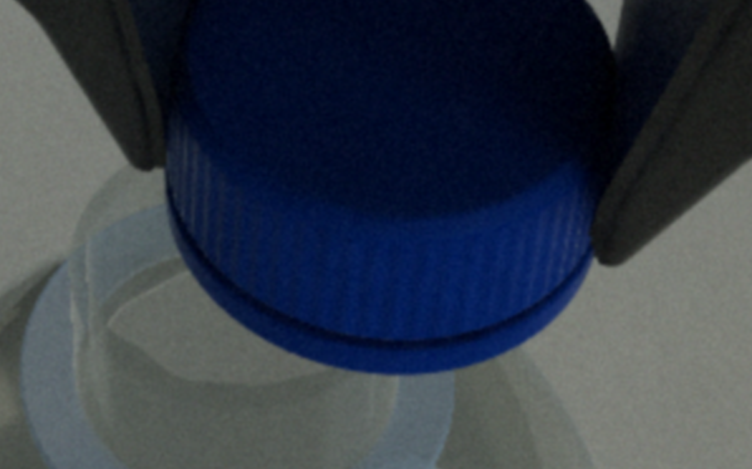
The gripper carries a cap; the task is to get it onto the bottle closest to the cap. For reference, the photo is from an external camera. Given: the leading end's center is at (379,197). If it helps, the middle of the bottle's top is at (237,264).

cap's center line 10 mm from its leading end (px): (388,104)
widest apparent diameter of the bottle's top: 340 px
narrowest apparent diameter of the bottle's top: 274 px
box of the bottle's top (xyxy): [70, 133, 408, 408]
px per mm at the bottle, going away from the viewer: 11.6
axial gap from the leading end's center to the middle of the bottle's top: 3.9 mm
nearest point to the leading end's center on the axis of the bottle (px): (238,230)
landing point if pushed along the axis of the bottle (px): (376,231)
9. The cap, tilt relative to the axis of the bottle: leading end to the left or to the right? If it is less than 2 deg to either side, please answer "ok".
ok
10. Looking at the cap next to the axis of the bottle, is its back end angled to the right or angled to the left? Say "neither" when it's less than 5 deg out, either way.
neither
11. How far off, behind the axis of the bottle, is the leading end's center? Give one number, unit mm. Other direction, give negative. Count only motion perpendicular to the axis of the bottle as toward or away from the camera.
3.9
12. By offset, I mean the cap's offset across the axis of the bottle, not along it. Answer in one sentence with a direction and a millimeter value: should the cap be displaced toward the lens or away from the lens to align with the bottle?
It should be displaced 3.9 mm toward the lens.
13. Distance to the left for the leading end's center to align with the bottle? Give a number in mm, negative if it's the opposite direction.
9.7
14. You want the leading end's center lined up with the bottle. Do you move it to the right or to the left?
left
